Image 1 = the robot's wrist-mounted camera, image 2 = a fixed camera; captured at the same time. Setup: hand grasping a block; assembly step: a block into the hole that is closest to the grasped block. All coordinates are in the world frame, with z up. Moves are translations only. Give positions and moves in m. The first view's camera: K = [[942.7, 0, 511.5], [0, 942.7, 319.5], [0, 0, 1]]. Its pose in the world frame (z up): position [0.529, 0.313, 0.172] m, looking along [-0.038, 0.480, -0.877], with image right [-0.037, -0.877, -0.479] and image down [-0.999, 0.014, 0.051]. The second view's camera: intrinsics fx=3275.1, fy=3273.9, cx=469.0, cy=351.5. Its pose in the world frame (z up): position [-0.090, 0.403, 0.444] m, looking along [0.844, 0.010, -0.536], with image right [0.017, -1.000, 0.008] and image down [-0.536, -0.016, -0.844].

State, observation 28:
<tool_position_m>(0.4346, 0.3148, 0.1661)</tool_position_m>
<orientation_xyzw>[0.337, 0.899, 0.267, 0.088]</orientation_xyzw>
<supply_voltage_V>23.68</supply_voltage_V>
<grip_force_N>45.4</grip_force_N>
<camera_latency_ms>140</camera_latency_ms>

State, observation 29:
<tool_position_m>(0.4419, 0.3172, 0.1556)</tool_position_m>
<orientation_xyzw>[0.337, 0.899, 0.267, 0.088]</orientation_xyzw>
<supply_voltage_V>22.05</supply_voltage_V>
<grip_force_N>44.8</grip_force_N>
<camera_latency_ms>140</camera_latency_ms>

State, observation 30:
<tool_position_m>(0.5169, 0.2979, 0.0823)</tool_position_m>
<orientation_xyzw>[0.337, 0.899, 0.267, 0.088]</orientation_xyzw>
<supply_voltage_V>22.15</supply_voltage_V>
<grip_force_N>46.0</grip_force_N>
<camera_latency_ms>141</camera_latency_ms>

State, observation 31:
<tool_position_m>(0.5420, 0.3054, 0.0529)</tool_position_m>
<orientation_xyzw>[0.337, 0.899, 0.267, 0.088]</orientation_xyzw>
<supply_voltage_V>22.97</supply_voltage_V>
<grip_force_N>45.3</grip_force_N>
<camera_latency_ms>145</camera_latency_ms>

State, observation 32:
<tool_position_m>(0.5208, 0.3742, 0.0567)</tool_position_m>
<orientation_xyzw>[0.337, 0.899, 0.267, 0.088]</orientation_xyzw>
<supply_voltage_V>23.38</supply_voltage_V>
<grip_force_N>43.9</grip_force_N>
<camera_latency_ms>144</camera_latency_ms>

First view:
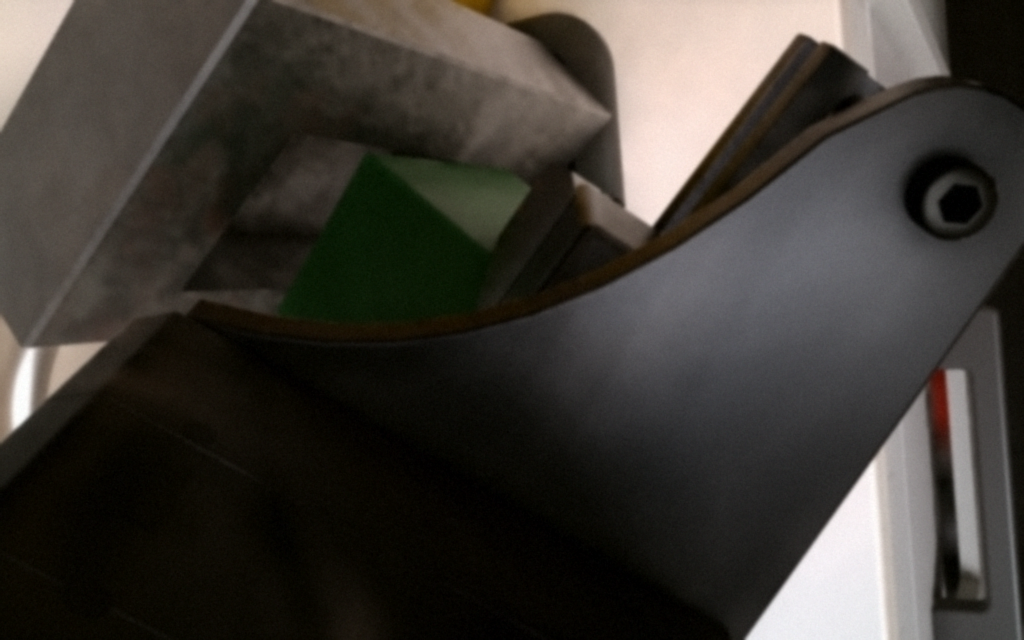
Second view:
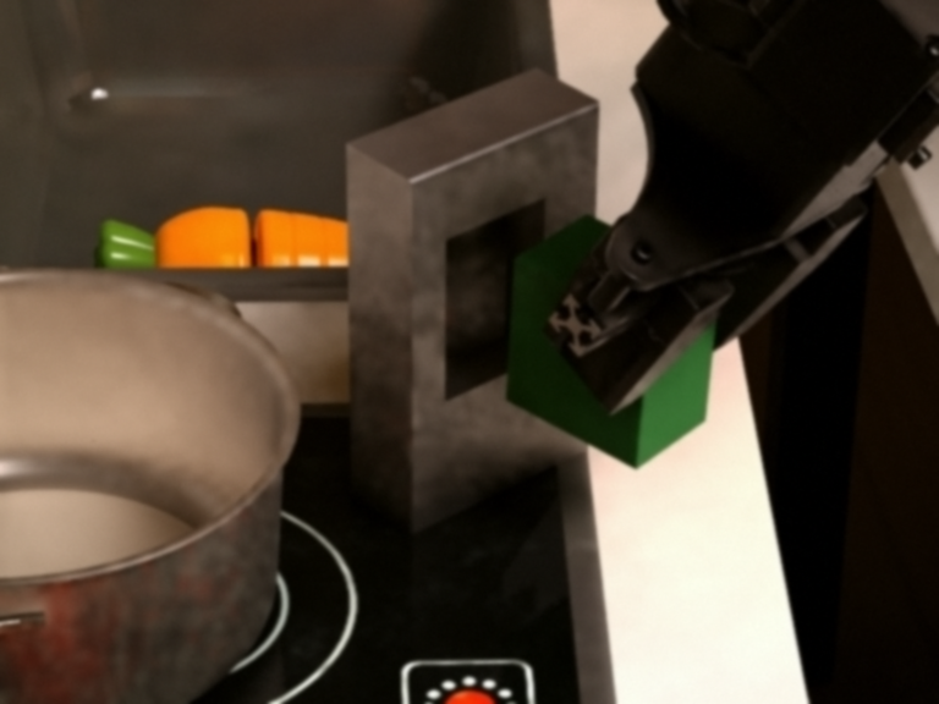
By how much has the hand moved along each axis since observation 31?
(-0.0212, 0.0688, 0.0038)
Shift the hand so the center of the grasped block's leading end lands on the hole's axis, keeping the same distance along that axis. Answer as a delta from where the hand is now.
(-0.0046, 0.0052, 0.0002)
